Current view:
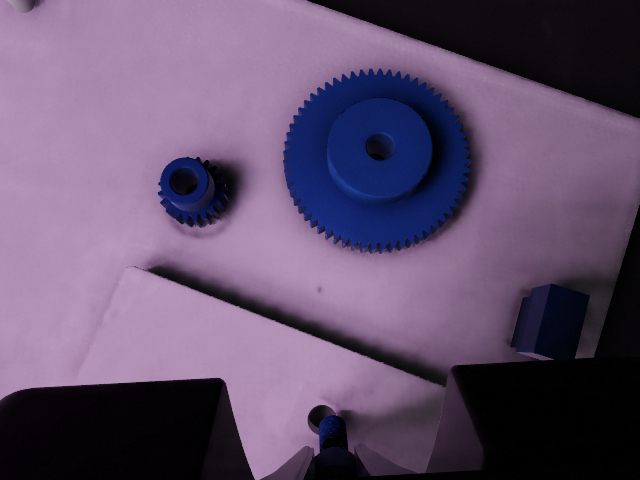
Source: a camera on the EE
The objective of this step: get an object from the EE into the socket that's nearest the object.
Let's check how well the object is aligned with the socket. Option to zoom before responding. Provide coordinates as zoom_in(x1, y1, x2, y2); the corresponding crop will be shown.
zoom_in(270, 360, 390, 480)
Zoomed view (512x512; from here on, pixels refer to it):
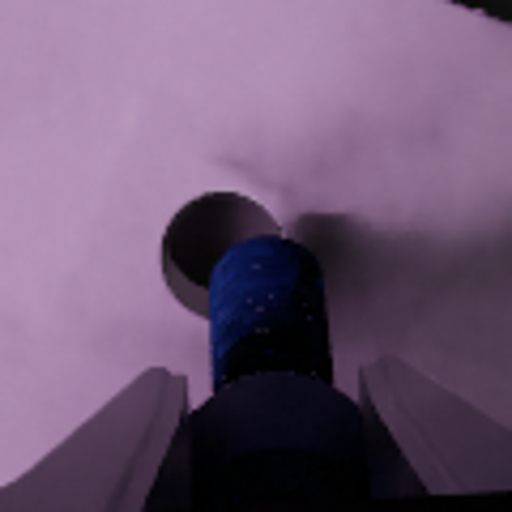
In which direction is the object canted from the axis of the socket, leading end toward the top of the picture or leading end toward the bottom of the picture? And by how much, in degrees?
23 deg up
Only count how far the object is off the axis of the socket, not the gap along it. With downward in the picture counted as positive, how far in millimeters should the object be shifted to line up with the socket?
-1.2 mm
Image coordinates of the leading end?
(266, 282)
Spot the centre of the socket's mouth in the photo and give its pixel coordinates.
(223, 255)
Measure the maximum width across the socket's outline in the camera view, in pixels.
127
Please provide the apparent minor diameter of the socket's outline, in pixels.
120
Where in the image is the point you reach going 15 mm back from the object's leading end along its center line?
(274, 411)
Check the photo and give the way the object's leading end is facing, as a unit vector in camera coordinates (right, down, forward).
[-0.01, -0.24, 0.97]
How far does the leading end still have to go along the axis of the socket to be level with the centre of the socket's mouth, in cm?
Can't tell exactly from nearly end-on: about 0.00 to 1.70 cm. A side view would settle it.
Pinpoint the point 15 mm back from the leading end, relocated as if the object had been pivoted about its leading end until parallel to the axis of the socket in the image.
(271, 315)
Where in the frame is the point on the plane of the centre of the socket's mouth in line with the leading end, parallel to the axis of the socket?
(264, 272)
